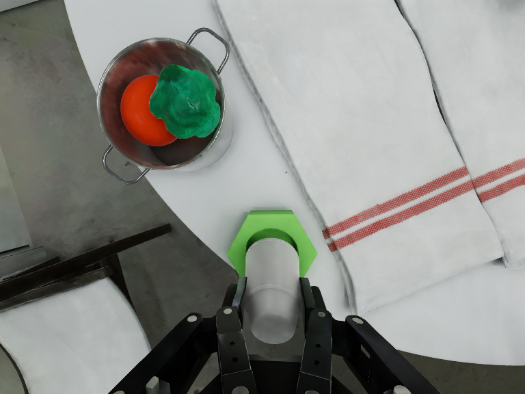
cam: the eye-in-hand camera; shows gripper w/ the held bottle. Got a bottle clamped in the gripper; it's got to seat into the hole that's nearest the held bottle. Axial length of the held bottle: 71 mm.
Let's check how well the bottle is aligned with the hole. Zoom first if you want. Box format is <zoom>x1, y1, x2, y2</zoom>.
<zoom>210, 200, 390, 380</zoom>
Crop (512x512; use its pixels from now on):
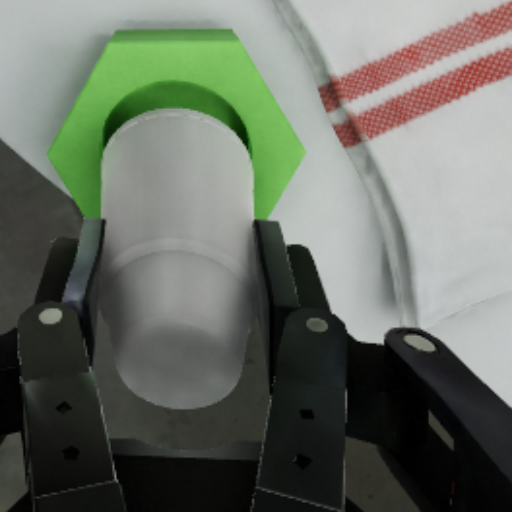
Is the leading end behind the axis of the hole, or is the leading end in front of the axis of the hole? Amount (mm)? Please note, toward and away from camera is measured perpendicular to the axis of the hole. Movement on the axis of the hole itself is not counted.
Behind, 3.7 mm
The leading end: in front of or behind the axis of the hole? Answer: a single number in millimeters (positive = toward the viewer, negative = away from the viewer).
-3.7
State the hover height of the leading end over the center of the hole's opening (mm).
7.4 mm
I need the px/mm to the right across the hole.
3.2
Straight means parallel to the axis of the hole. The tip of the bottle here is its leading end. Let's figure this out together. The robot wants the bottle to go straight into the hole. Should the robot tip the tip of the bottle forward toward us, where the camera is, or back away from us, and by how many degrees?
Back away from us, 15 degrees.
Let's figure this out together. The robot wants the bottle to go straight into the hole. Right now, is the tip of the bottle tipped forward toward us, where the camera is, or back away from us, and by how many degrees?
Forward toward us, 15 degrees.
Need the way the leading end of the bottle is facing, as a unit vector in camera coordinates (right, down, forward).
[0.03, -0.32, 0.95]
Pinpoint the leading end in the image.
[177, 173]
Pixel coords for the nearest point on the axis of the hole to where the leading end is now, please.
[175, 160]
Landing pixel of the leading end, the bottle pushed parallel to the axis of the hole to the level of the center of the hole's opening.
[176, 165]
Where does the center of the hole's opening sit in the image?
[175, 153]
